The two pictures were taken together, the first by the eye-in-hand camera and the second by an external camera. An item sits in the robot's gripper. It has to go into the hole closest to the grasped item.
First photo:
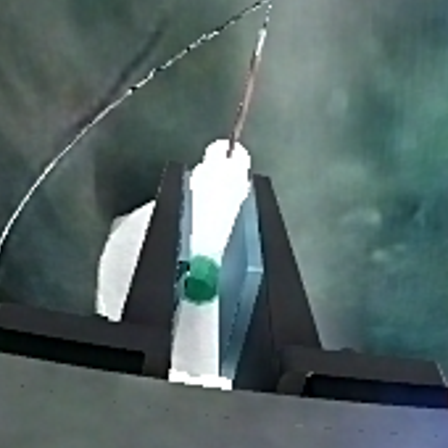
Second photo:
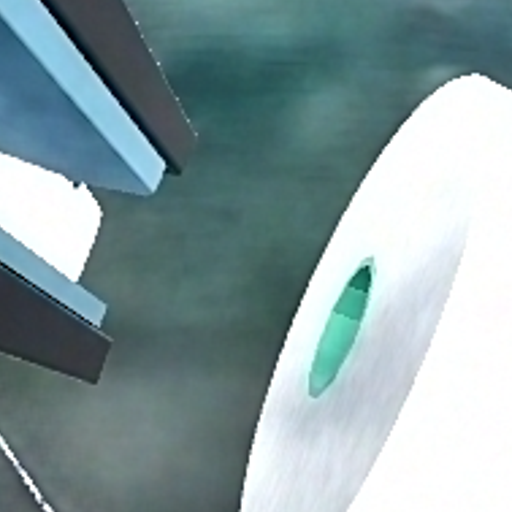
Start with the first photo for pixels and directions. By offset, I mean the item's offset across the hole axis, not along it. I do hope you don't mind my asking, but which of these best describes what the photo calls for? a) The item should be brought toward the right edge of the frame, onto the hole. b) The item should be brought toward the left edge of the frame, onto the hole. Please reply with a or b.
a

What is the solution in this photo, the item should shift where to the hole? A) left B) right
B

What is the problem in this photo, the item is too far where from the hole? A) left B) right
A

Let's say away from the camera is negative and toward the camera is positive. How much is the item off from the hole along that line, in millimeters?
+1.8 mm

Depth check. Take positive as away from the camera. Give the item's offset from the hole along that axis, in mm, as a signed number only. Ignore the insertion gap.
-1.8
